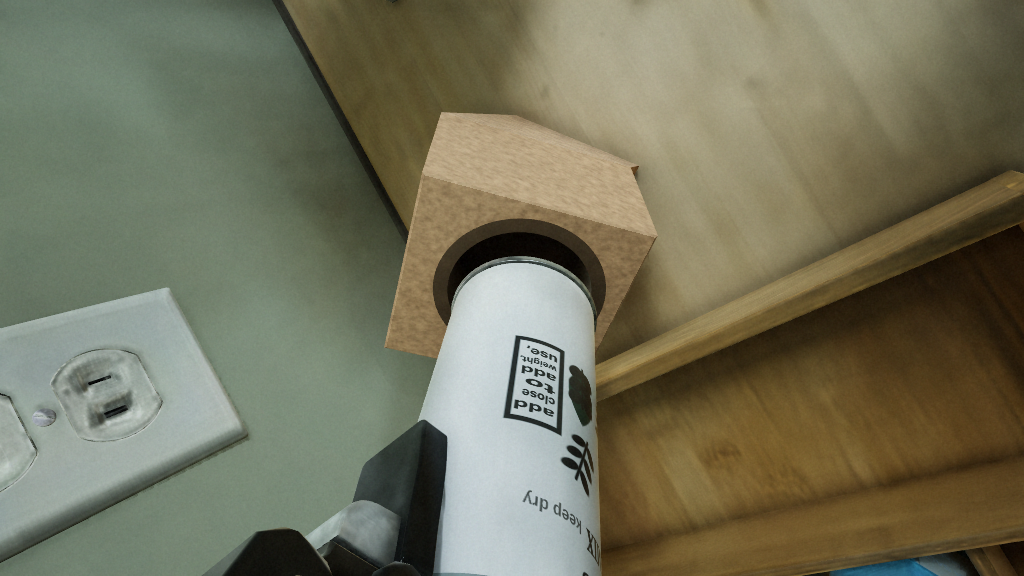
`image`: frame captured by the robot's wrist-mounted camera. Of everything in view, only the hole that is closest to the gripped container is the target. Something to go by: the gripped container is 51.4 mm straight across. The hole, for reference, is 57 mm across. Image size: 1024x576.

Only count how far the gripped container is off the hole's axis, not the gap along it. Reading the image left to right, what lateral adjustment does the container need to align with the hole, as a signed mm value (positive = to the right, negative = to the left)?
-1 mm

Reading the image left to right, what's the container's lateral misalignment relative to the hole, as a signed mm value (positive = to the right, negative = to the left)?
+1 mm

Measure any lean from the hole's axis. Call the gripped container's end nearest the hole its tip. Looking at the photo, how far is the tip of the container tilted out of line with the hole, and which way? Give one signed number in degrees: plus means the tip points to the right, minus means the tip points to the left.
5.5°

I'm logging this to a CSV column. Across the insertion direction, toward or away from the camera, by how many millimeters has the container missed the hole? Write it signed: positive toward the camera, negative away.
7

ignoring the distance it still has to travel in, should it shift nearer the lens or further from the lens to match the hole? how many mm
further from the lens, 7 mm
